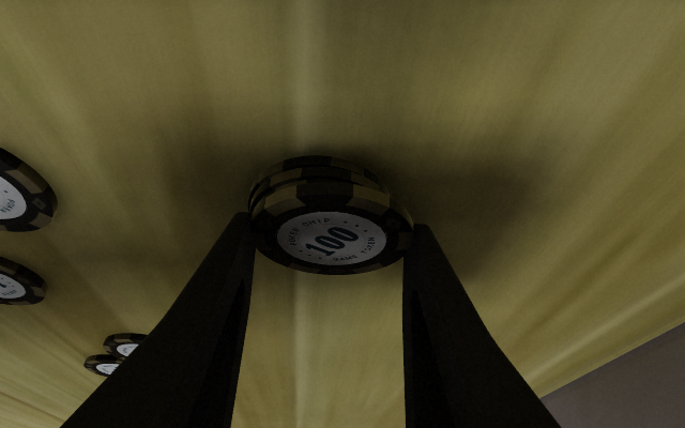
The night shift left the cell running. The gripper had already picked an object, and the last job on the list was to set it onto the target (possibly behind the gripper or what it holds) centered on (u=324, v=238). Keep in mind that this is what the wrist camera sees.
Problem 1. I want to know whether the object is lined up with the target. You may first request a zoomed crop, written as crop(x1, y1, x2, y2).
crop(120, 30, 470, 380)
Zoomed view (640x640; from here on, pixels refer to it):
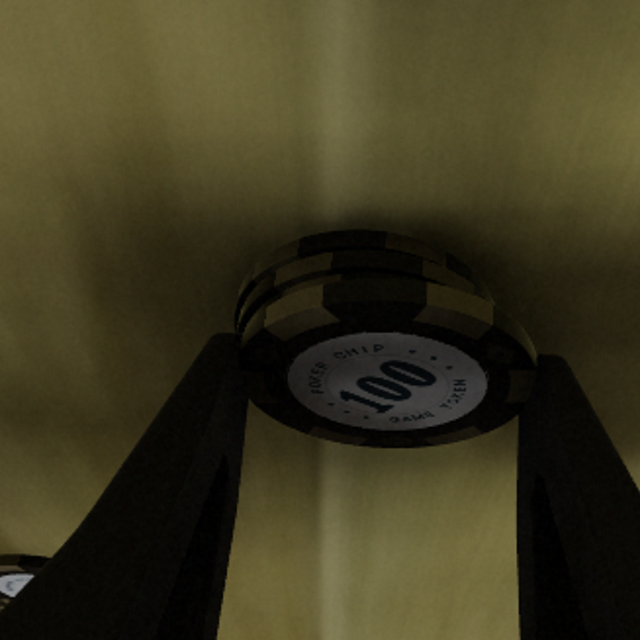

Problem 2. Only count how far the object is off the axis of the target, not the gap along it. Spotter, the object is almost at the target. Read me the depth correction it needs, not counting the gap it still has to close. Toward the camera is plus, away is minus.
-7.9 mm

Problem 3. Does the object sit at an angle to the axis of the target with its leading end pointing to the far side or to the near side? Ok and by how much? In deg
5° to the near side

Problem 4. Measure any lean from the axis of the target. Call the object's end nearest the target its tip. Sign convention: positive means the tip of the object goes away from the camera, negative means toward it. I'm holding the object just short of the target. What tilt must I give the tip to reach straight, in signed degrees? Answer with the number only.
5

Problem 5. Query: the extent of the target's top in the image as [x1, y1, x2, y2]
[238, 290, 511, 448]

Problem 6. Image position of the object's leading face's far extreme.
x=383, y=429

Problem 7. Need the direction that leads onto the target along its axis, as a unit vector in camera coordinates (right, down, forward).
[0.03, -0.79, 0.62]

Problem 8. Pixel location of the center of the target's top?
x=374, y=380

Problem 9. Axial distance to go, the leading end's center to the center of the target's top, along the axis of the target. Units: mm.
2.9 mm

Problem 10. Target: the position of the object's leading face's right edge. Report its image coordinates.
x=533, y=374

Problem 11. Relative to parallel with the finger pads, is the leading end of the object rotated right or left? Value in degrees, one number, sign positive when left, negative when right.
0

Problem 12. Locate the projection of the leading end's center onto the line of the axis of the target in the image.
x=373, y=397

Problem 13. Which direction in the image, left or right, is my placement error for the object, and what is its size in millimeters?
Right, 1.8 mm

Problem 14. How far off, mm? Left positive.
-1.8 mm

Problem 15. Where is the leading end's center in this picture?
x=388, y=366

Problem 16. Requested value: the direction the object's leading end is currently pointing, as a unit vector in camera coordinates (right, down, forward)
[0.02, -0.84, 0.54]

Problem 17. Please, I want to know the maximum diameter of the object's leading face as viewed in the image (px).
296

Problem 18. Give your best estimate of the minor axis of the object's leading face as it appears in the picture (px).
152

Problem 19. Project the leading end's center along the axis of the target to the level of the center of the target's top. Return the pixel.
x=389, y=349
